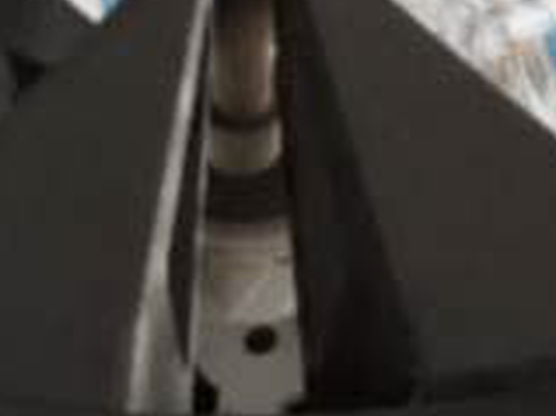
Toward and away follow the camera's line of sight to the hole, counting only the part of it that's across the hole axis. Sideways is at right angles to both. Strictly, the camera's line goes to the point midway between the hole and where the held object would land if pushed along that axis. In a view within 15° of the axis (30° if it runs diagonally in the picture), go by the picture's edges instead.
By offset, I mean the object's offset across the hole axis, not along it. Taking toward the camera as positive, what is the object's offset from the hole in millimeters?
-4.8 mm
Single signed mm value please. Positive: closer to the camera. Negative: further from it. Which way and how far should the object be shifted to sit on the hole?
4.8
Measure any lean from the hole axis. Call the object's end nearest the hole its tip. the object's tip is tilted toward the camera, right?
yes
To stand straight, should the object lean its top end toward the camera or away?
toward
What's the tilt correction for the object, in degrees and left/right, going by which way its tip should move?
13° right
